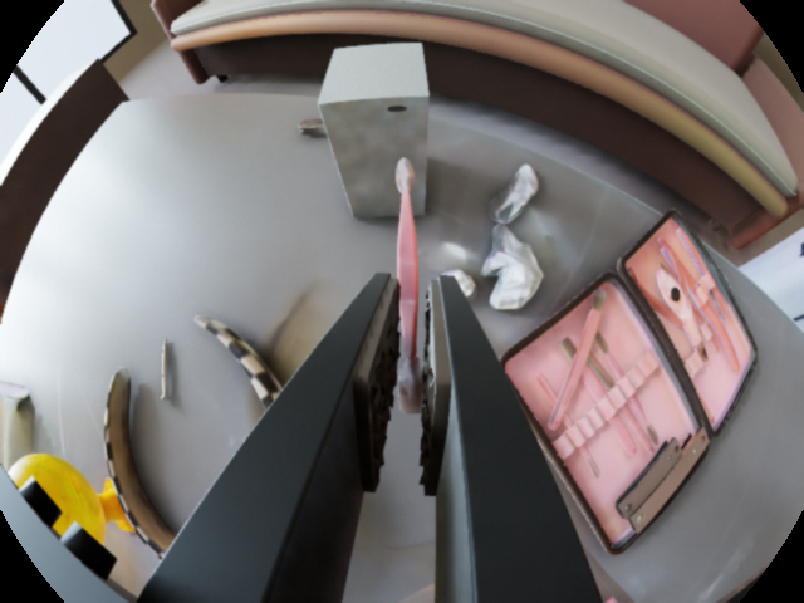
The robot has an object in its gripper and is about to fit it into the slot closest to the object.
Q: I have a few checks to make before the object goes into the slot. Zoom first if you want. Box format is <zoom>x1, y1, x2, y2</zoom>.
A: <zoom>330, 90, 470, 230</zoom>
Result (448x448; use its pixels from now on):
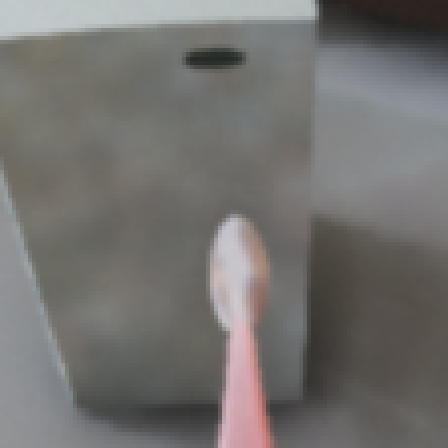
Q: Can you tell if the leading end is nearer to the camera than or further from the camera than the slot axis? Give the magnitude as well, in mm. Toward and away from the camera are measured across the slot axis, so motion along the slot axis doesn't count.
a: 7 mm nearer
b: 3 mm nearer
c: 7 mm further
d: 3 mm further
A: c
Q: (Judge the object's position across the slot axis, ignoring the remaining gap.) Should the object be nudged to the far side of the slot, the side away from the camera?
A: No
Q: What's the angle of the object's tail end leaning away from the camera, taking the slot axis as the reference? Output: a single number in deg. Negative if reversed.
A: 0
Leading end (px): (236, 221)
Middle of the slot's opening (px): (214, 58)
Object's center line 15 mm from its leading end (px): (241, 319)
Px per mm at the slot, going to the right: 8.0
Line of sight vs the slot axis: 37°
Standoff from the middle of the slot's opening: 23 mm
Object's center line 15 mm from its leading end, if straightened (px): (238, 320)
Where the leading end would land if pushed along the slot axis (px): (233, 98)
